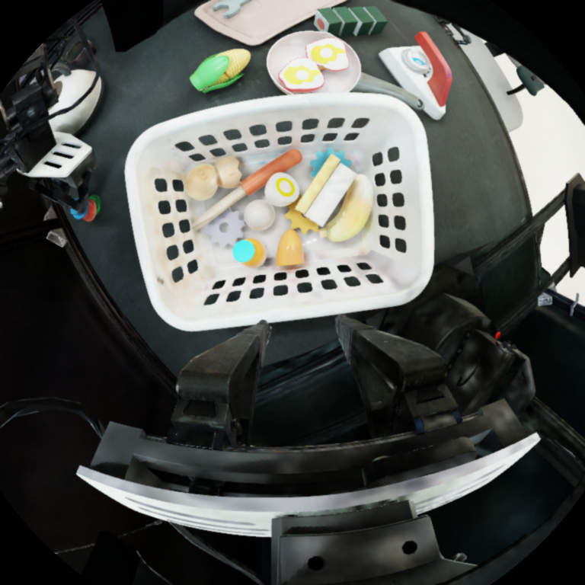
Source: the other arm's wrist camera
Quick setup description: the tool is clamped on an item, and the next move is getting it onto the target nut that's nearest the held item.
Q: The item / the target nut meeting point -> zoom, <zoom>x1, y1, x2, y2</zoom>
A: <zoom>40, 150, 140, 250</zoom>
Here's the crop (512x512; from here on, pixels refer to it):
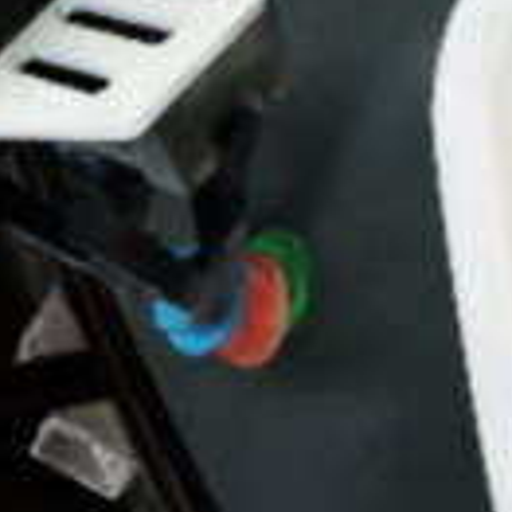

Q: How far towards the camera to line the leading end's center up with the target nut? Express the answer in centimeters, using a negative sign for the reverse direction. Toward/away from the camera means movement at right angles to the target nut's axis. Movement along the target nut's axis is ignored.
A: -0.23

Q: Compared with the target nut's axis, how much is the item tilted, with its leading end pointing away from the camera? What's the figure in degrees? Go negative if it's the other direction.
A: +5

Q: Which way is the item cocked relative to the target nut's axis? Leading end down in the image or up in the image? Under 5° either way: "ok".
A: Down

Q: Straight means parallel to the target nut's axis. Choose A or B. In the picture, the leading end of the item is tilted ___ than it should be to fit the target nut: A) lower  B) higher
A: A

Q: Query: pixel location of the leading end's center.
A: (208, 295)

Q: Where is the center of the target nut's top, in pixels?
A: (223, 313)

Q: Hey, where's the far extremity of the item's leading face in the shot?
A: (169, 299)

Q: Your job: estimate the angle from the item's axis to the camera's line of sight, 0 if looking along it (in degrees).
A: 44°

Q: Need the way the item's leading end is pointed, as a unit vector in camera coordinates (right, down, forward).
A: [-0.14, -0.09, 0.99]

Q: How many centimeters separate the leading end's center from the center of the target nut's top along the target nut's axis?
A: 0.87 cm

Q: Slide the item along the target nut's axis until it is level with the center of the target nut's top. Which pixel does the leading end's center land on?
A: (228, 293)
